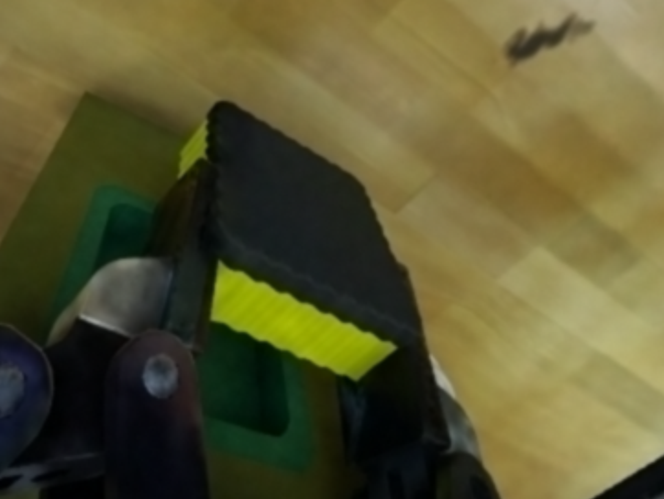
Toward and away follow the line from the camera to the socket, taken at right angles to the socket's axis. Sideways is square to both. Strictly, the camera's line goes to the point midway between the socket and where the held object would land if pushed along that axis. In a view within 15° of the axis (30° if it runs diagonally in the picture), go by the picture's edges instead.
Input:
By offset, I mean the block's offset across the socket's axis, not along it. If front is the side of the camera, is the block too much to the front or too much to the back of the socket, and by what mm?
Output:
Too much to the back, 4.2 mm.
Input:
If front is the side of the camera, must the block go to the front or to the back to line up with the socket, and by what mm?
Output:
To the front, 4.2 mm.
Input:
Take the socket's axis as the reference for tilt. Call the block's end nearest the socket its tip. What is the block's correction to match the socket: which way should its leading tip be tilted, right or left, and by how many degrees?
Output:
Right, 5 degrees
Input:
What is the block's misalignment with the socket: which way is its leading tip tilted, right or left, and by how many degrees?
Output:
Left, 5 degrees
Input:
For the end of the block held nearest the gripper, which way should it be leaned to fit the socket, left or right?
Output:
left
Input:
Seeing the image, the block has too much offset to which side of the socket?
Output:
The right
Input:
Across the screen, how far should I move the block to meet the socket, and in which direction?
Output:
6.2 mm to the left
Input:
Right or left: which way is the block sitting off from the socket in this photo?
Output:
right
